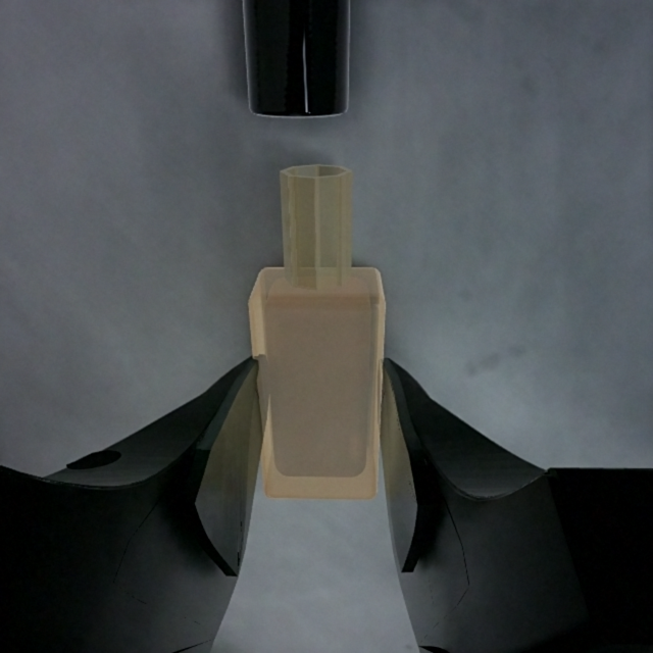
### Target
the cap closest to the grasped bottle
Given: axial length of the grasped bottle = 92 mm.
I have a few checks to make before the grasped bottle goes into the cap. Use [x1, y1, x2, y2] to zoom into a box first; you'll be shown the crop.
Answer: [70, 80, 450, 460]
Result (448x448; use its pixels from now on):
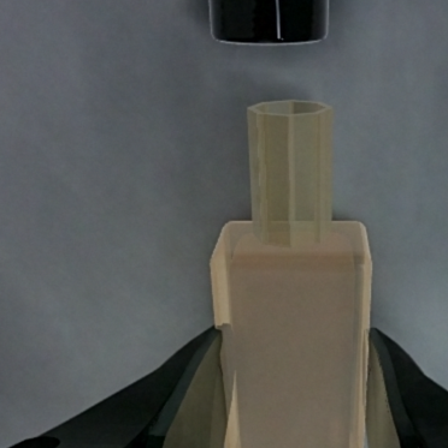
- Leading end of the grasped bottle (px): [290, 107]
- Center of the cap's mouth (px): [269, 39]
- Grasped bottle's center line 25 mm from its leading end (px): [292, 227]
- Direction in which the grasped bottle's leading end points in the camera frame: [-0.01, -0.89, -0.45]
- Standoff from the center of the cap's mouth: 12.5 mm
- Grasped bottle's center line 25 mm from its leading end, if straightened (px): [290, 227]
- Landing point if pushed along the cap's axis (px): [289, 39]
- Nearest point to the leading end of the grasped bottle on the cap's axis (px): [271, 108]
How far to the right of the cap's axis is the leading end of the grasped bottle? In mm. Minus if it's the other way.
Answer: 3.6
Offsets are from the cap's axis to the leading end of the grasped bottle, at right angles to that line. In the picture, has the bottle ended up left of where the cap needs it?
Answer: No
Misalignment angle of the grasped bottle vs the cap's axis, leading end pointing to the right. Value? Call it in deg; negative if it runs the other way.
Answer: -1
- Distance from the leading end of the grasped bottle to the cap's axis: 3.7 mm
